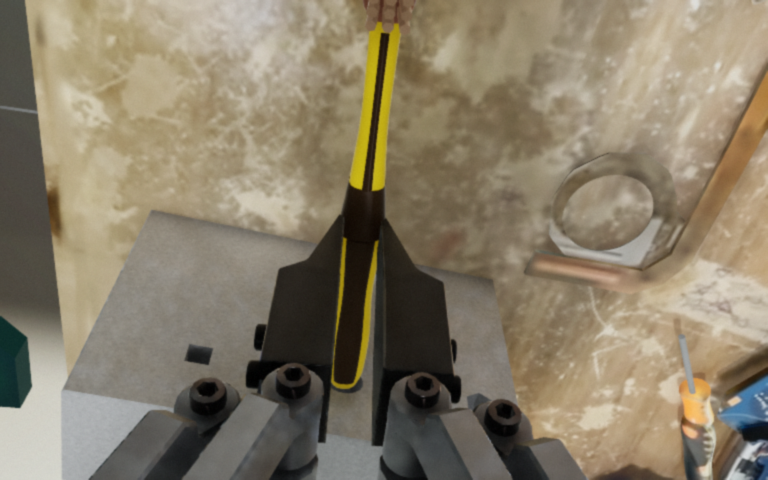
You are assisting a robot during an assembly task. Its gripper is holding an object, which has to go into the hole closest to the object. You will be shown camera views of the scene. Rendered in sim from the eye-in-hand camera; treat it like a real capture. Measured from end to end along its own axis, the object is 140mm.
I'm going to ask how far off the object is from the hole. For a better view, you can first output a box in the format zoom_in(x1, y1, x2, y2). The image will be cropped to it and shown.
zoom_in(270, 280, 430, 440)
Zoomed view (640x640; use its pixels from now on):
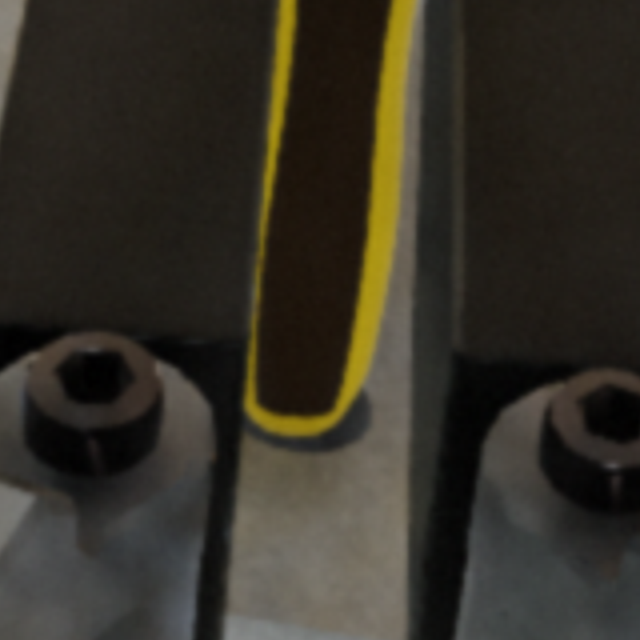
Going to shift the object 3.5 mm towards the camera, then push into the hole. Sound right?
Not yet. That move goes the wrong way. Swing the object's back end 6.4° right and 9.0° away from the camera, pivoting on its leading end. Move the object 3.5 mm away from the camera. Then slide it straight in.
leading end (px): (291, 422)
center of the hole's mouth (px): (295, 401)
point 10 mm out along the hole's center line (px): (323, 311)
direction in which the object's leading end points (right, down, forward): [-0.11, 0.73, 0.68]
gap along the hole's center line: 1.3 mm
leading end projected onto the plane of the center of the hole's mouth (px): (288, 433)
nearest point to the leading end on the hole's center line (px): (299, 390)
